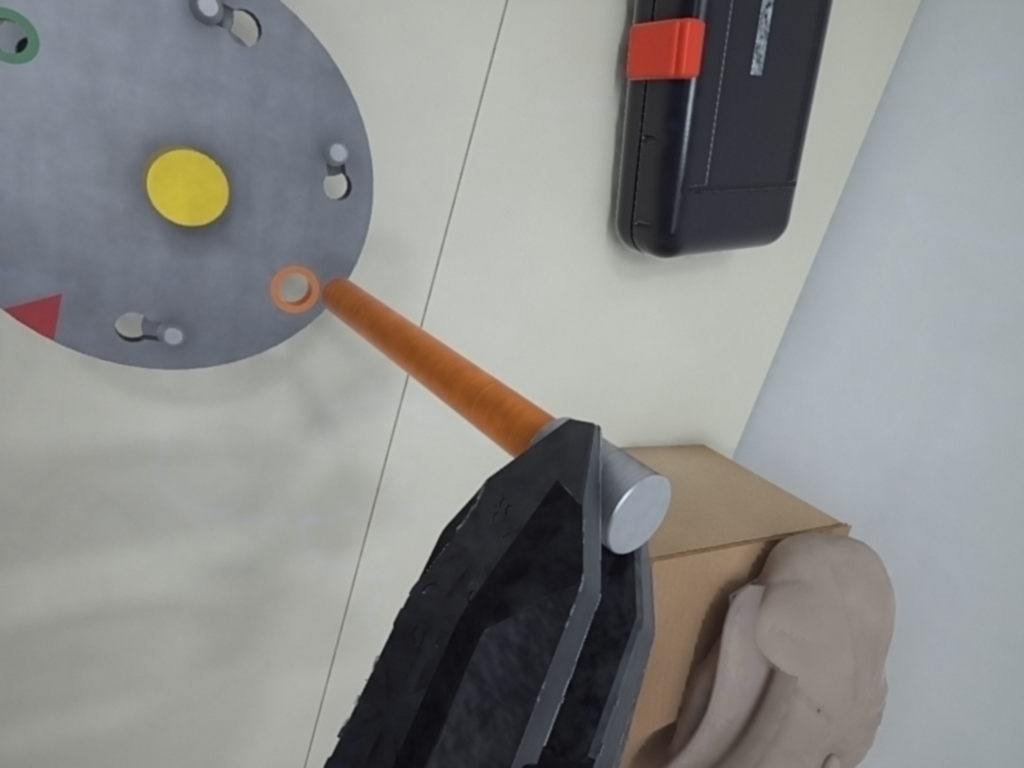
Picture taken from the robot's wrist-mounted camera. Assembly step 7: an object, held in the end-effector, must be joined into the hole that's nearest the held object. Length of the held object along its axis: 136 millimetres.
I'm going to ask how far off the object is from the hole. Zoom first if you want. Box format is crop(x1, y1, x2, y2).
crop(260, 190, 410, 340)
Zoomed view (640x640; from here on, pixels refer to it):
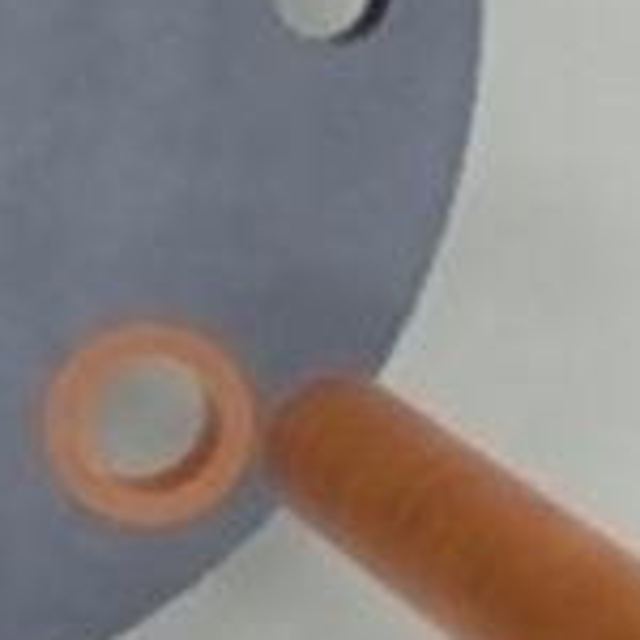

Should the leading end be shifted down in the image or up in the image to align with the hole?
down

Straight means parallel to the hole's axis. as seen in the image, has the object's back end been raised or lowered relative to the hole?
it's been lowered.

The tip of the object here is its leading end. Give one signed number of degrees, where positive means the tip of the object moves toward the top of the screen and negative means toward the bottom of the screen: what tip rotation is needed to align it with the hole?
-4

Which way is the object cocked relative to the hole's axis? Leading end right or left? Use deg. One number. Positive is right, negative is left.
-5

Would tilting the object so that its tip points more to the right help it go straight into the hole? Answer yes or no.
yes

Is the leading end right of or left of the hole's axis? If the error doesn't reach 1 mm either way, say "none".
right

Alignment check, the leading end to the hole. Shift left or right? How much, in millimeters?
left, 3.6 mm

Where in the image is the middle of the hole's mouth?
[150, 425]

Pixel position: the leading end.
[319, 436]

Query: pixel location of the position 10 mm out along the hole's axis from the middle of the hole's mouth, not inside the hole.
[179, 452]

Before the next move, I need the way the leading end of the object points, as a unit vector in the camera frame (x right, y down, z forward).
[-0.60, -0.39, 0.70]

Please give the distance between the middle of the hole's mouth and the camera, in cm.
25.6 cm

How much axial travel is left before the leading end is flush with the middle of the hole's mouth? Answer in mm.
41.8 mm

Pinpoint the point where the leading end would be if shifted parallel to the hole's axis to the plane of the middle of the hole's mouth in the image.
[178, 323]
